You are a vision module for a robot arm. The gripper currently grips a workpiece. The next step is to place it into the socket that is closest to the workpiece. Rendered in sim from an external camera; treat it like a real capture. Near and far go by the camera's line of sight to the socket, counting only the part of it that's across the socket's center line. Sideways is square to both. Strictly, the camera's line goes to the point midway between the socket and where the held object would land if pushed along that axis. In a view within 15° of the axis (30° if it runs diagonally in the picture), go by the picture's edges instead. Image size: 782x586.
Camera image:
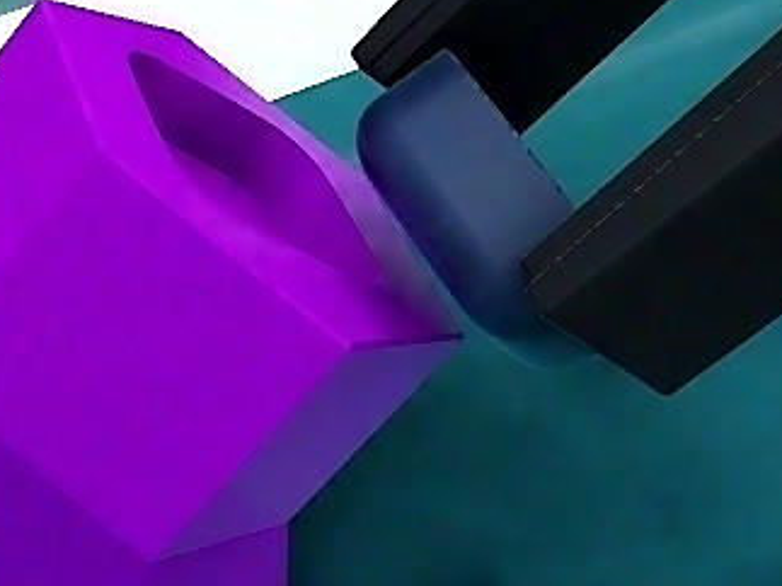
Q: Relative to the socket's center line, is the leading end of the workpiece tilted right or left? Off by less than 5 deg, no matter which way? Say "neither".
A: Left

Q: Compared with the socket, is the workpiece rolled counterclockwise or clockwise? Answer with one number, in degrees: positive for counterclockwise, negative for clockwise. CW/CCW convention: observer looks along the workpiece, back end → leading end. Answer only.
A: 26

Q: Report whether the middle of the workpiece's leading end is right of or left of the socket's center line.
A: Right

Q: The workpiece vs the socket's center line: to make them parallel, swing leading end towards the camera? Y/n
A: No

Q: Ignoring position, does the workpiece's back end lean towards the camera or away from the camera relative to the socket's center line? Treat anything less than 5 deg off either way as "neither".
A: Away

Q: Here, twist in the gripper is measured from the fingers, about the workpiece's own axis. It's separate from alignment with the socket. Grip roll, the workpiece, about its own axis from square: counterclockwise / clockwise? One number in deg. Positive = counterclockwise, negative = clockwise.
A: 21

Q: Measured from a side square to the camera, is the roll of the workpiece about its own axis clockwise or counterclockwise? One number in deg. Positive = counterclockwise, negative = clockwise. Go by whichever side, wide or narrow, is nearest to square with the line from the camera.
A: -17
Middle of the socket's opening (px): x=252, y=163
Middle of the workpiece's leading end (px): x=434, y=261
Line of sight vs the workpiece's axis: 86 deg
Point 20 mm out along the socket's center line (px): x=364, y=33
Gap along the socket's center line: 6 mm
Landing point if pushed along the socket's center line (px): x=400, y=298
